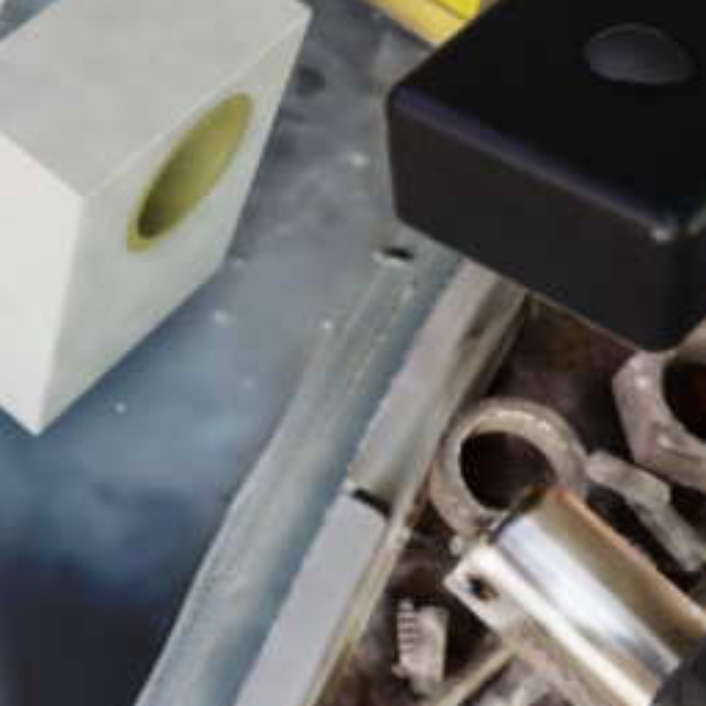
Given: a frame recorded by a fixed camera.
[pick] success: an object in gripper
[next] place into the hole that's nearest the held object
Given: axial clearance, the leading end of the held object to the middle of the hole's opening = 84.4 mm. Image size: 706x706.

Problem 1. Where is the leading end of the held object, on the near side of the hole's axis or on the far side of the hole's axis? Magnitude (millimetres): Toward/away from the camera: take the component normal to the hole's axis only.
4.9 mm to the far side
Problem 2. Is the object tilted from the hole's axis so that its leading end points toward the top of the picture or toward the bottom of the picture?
Up
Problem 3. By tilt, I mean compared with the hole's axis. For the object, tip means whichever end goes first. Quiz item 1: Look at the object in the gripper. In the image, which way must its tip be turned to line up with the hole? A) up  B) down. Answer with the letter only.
B
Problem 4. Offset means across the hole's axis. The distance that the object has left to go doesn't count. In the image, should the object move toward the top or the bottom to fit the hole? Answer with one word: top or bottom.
top
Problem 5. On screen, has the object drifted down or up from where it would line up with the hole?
Down
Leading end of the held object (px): [493, 526]
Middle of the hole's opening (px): [189, 174]
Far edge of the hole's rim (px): [205, 190]
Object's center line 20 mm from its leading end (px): [579, 603]
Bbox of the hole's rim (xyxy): [137, 108, 241, 238]
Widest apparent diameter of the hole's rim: 160 px
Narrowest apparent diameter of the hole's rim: 45 px
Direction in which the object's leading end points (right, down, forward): [-0.72, -0.67, 0.20]
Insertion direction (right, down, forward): [-0.75, -0.62, 0.22]
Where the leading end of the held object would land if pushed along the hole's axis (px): [142, 247]
